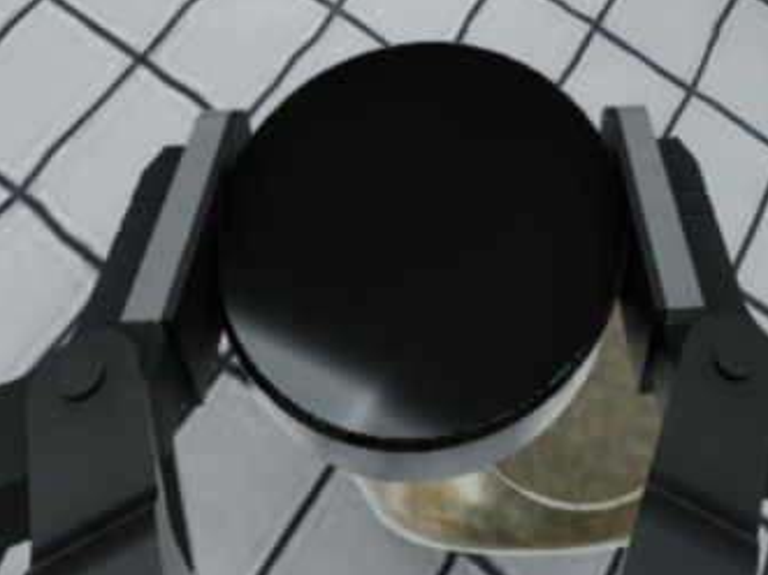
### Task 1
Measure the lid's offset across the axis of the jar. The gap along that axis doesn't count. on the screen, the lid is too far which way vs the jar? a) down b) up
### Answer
b

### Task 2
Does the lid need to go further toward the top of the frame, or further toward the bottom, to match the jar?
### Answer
Further toward the bottom

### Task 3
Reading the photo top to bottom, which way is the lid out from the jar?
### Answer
Toward the top

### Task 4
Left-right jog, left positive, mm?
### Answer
-32 mm

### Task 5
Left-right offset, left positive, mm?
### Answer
32 mm

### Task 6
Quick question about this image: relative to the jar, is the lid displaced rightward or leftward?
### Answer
It's displaced leftward.

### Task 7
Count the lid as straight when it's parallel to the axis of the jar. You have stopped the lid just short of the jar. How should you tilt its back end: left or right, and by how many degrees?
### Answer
Right, 6°

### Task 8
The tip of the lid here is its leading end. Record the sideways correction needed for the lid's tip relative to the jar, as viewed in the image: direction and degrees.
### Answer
Left, 6°

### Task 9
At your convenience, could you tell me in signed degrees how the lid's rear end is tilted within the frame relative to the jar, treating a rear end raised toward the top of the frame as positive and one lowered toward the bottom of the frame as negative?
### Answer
+19°
